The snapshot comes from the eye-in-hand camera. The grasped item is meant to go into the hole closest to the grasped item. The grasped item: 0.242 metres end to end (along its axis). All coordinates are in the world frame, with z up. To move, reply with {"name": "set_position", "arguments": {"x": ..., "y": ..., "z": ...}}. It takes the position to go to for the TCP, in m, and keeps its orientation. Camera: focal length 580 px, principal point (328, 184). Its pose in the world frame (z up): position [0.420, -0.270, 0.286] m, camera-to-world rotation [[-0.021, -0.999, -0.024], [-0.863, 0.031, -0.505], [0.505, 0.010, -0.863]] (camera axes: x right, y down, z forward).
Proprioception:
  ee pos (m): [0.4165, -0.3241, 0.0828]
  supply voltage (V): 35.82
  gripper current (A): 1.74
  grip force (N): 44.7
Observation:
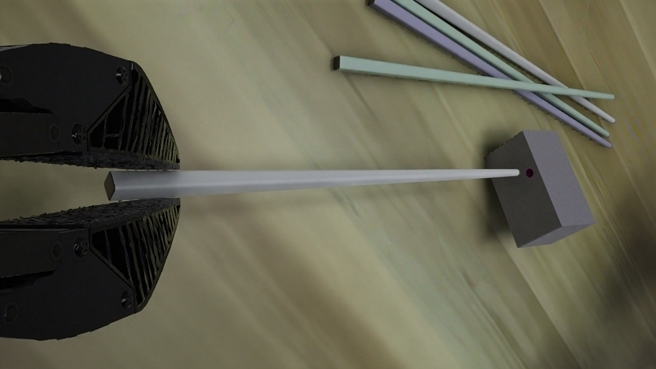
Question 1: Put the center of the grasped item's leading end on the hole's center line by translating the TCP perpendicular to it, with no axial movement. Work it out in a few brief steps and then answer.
Now at [0.4165, -0.3241, 0.0828]
Move by [-0.0007, 0.0000, -0.0054]
x: 0.4165 - 0.0007 = 0.4158
y: -0.3241 + 0.0000 = -0.3241
z: 0.0828 - 0.0054 = 0.0774
Answer: {"name": "set_position", "arguments": {"x": 0.4158, "y": -0.3241, "z": 0.0774}}
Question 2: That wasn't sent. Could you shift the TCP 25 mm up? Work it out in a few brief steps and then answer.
Now at [0.4165, -0.3241, 0.0828]
Move by [0.0000, 0.0000, 0.0250]
x: 0.4165 + 0.0000 = 0.4165
y: -0.3241 + 0.0000 = -0.3241
z: 0.0828 + 0.0250 = 0.1078
Answer: {"name": "set_position", "arguments": {"x": 0.4165, "y": -0.3241, "z": 0.1078}}
